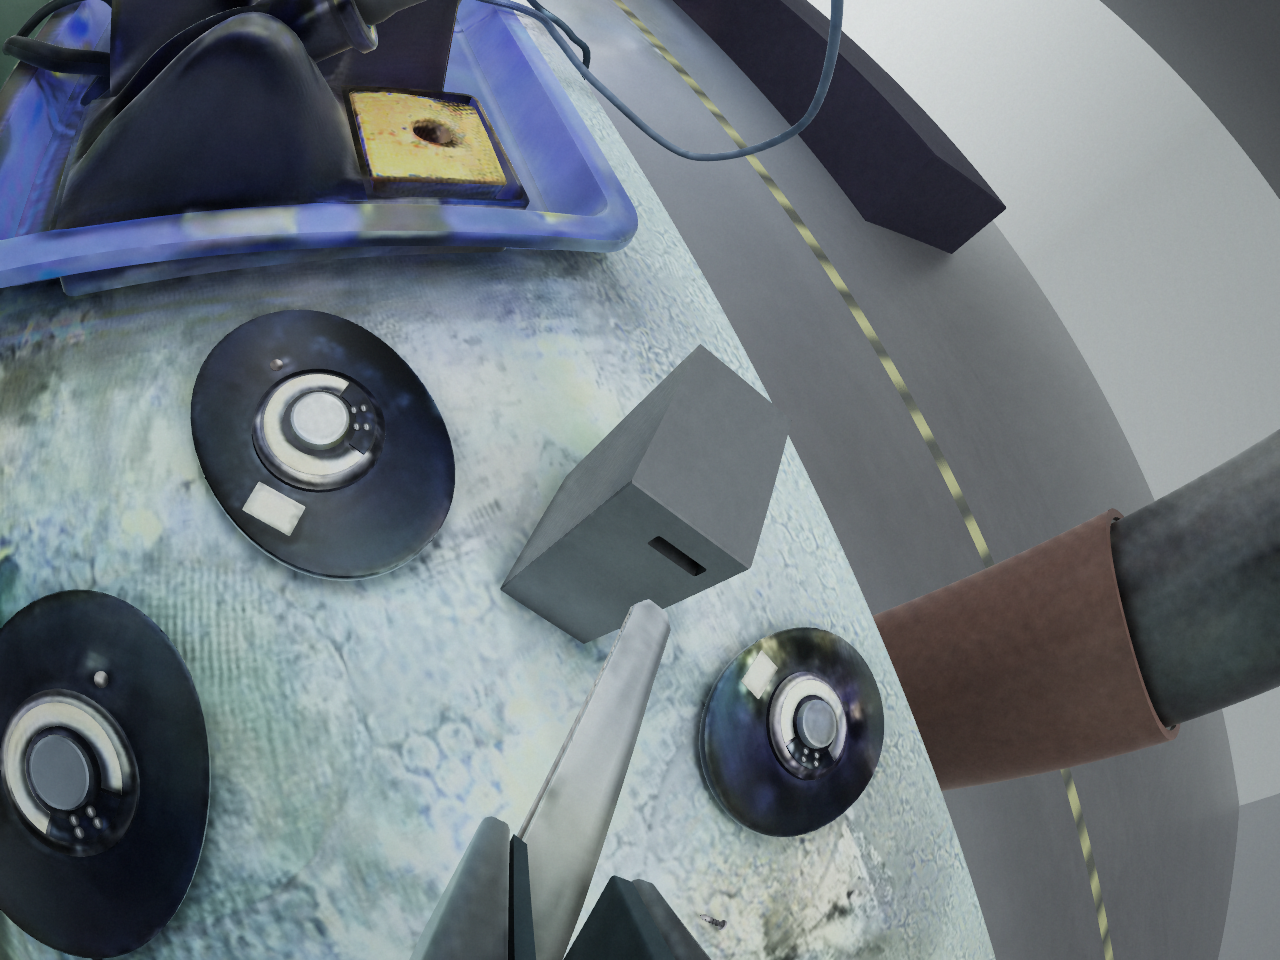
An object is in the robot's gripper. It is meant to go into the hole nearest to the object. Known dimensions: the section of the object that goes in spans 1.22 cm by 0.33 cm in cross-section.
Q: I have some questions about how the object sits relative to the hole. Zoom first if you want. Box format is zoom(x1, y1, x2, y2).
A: zoom(500, 510, 830, 840)
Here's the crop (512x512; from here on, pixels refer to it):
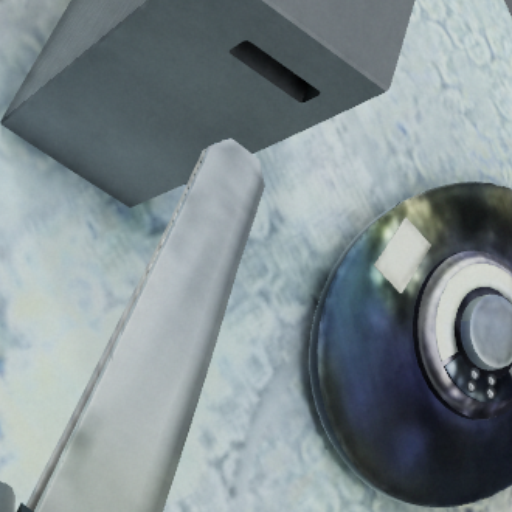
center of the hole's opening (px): (275, 72)
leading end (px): (240, 152)
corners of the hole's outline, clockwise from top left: (227, 51), (246, 39), (322, 93), (301, 103)
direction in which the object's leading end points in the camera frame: [0.29, -0.57, 0.77]
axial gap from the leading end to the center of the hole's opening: 14.9 mm
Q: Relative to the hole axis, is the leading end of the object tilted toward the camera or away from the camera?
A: away
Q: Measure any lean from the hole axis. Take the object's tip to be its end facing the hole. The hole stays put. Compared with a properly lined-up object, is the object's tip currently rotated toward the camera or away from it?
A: The tip is rotated 11.7° away from the camera.
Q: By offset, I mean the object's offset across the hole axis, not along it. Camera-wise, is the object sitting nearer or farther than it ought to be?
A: nearer
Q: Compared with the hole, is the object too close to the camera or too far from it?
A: Too close
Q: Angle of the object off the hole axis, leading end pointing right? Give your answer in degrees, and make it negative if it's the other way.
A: -0.9
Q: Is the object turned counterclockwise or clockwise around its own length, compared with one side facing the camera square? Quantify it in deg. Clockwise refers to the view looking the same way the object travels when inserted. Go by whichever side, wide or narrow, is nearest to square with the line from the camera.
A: clockwise, 25.7 degrees
